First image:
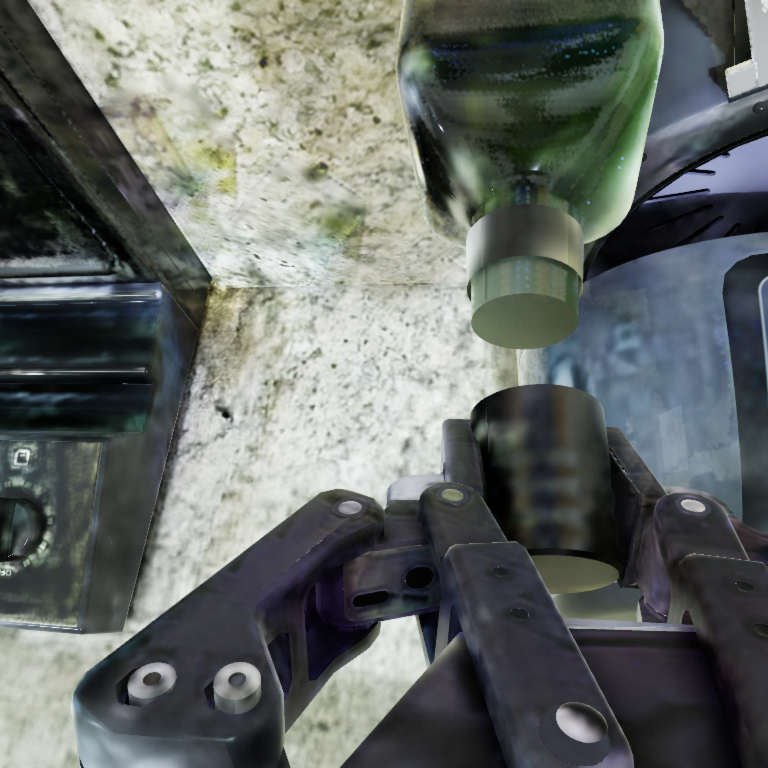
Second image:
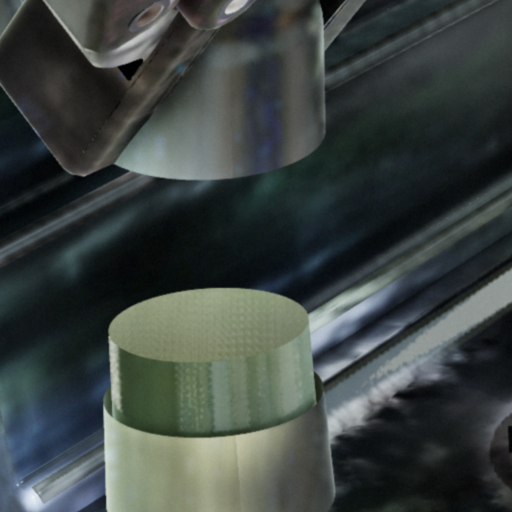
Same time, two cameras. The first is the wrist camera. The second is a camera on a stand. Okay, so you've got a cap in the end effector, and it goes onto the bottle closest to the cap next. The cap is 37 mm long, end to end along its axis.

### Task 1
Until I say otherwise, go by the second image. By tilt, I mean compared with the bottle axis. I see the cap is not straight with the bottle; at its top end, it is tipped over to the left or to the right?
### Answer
It is tipped to the right.
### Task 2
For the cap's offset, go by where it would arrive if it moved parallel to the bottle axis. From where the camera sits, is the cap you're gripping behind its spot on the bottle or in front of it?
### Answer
In front
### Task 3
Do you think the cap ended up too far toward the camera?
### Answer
Yes
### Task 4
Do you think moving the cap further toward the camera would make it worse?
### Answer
Yes
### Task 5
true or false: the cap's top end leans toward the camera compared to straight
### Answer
true
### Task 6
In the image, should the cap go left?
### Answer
Yes
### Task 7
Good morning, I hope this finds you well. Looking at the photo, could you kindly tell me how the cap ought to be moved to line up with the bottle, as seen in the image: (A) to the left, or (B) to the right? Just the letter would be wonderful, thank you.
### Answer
A
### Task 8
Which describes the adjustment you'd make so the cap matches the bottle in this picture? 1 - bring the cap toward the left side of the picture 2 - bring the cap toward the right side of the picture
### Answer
1
